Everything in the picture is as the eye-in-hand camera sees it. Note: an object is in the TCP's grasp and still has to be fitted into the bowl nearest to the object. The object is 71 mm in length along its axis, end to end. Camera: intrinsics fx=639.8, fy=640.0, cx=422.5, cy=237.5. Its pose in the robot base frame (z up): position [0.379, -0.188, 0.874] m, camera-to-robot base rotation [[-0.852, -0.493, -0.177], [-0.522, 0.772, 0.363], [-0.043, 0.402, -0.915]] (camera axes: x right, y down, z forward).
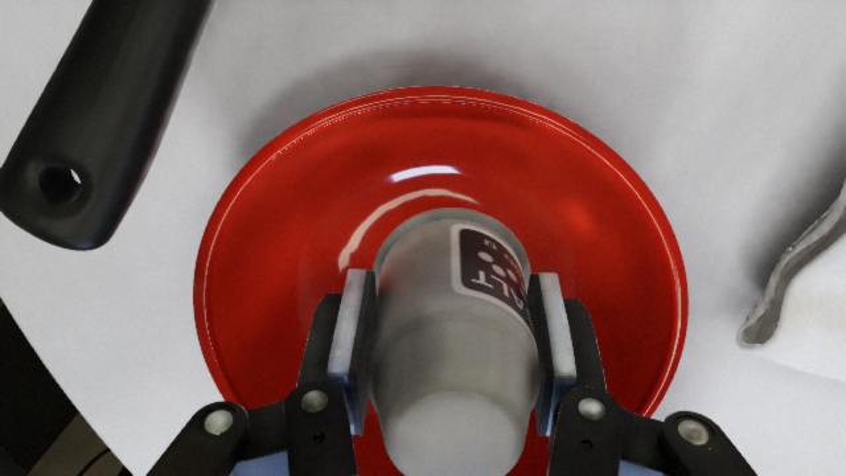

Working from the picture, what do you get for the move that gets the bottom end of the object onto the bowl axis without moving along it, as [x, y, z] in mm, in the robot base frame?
[-9.9, 24.6, 0.0]
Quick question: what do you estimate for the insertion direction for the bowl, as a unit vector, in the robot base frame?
[0.00, 0.00, -1.00]
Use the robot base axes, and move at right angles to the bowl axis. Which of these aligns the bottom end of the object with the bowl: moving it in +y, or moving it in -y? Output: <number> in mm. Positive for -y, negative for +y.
-24.6
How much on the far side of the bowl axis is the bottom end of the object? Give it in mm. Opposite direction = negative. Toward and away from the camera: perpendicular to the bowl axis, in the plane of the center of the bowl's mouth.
-26.2
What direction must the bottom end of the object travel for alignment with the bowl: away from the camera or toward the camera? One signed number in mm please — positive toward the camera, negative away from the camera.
-26.2
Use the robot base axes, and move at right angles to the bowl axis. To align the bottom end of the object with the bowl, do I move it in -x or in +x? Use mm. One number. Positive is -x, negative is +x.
+9.9
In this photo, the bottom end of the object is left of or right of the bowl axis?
Right
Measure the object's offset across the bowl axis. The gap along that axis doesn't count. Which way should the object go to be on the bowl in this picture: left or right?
left
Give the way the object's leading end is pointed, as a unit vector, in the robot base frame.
[0.01, 0.01, -1.00]
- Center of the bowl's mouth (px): [436, 333]
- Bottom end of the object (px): [451, 278]
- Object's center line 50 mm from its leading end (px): [453, 379]
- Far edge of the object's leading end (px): [449, 345]
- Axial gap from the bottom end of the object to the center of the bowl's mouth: 11.0 mm
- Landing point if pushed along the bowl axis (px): [451, 262]
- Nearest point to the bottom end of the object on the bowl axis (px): [435, 352]
